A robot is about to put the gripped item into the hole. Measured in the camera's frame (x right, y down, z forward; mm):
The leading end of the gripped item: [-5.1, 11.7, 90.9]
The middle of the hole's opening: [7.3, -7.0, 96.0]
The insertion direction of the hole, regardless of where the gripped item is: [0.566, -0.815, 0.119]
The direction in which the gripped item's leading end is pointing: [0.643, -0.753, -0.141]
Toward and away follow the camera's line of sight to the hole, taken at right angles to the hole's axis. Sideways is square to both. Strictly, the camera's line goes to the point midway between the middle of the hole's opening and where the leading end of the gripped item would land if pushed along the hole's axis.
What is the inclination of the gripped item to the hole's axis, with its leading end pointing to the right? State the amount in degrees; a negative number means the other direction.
6
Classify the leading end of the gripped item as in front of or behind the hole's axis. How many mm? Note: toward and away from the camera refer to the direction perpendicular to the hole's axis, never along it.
In front, 2 mm
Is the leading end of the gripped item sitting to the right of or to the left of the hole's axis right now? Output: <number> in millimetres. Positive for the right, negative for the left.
1
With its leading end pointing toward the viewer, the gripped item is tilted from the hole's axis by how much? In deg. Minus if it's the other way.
15
